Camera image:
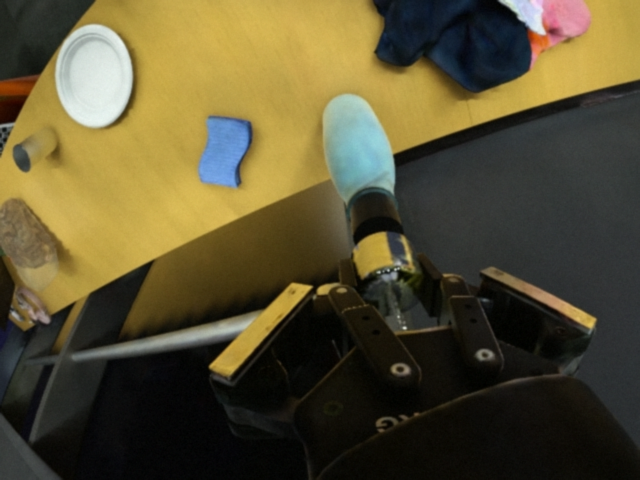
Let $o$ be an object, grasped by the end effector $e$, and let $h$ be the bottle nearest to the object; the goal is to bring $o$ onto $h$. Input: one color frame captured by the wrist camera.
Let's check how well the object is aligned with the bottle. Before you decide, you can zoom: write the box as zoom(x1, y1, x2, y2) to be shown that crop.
zoom(300, 180, 440, 320)
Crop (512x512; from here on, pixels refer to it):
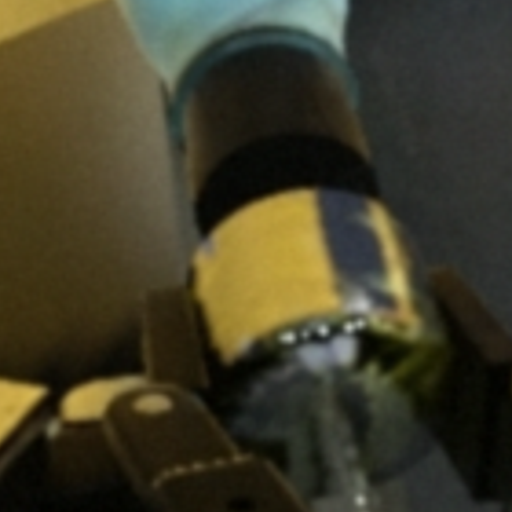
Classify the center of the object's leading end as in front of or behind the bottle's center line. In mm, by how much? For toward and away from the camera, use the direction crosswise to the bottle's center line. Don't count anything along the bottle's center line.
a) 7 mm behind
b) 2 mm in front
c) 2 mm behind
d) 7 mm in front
b
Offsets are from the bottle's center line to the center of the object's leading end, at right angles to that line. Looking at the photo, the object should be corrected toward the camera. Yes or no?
No
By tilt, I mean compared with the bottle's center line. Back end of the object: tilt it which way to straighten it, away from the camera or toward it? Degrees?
Away from the camera, 4°
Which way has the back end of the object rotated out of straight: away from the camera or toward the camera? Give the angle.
Toward the camera, 4°
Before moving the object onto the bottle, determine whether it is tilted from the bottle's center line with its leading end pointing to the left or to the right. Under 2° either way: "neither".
neither
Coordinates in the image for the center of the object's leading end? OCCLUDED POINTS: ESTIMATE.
(303, 284)
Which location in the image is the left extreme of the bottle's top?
(196, 228)
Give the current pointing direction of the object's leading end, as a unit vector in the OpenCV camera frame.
[0.02, -0.61, 0.79]
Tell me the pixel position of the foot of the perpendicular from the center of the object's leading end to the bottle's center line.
(307, 292)
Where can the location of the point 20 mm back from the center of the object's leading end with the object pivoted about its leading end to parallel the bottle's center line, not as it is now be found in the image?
(323, 379)
